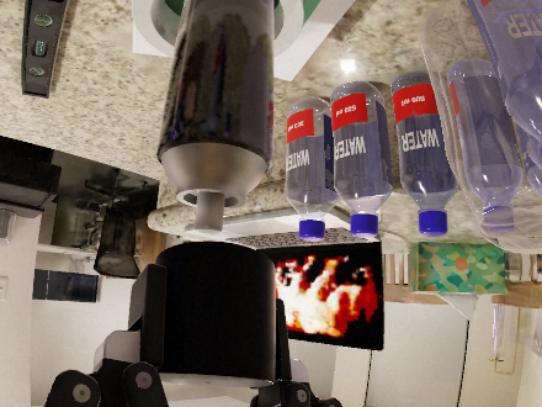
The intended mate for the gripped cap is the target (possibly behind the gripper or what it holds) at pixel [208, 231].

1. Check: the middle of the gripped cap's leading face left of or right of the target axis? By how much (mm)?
right, 4 mm

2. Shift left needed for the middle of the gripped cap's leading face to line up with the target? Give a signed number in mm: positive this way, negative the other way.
4

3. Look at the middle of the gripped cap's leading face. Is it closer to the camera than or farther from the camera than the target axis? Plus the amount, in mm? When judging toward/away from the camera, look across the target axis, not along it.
Can't tell exactly from this view: somewhere between 0 mm and 12 mm farther. I'd look again from closer, or from another side.

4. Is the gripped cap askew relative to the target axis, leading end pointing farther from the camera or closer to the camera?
farther

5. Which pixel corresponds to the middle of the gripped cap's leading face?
(214, 270)

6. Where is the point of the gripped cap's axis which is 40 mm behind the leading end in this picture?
(209, 364)

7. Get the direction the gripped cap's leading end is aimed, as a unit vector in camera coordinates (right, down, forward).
[0.05, -0.92, 0.40]

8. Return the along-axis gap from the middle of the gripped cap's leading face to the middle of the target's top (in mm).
16 mm

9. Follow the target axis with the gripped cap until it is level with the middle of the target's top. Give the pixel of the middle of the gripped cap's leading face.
(217, 233)
